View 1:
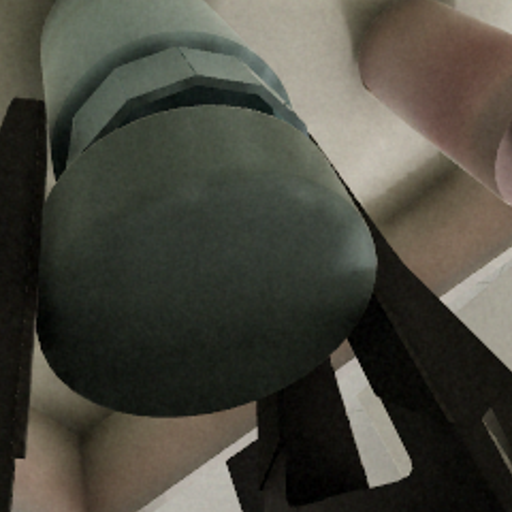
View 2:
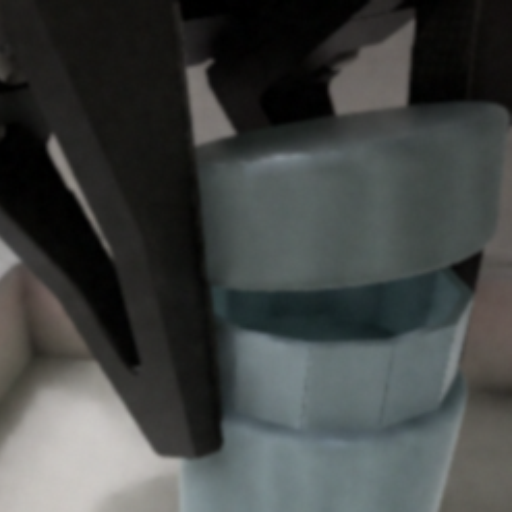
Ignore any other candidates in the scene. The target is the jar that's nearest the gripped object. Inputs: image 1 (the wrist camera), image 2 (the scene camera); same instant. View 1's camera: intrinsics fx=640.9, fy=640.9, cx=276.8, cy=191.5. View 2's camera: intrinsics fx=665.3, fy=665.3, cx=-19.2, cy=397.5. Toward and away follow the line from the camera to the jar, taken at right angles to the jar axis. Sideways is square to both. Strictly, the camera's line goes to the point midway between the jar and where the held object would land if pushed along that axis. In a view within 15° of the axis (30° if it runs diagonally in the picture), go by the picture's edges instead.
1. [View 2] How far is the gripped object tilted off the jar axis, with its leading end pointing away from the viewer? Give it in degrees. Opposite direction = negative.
-6

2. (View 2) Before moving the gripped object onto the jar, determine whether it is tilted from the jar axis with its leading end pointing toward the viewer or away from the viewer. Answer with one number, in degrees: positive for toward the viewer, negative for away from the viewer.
6

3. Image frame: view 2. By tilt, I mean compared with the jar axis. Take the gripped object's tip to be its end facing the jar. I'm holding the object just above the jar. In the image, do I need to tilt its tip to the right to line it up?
No

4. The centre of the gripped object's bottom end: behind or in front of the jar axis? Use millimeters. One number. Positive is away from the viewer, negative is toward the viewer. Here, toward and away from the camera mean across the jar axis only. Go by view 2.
3.4

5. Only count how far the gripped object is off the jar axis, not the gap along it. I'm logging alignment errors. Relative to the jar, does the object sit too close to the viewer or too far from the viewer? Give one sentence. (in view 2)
It sits too far from the viewer.

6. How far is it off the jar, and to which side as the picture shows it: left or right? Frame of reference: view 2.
1.3 mm to the left

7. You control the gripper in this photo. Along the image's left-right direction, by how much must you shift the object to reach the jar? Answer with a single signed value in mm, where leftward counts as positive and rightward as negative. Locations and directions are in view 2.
-1.3 mm
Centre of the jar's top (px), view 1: [201, 195]
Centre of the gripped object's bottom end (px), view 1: [195, 232]
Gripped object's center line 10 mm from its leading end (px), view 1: [210, 282]
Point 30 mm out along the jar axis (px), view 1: [268, 330]
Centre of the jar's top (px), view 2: [321, 288]
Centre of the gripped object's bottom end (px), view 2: [316, 248]
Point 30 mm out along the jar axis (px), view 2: [347, 60]
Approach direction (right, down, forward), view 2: [0.16, 0.84, 0.52]
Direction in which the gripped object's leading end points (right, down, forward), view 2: [0.20, 0.90, 0.39]
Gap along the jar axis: 4.8 mm
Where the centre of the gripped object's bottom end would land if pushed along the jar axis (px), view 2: [312, 278]
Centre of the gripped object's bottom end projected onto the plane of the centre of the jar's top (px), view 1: [187, 214]
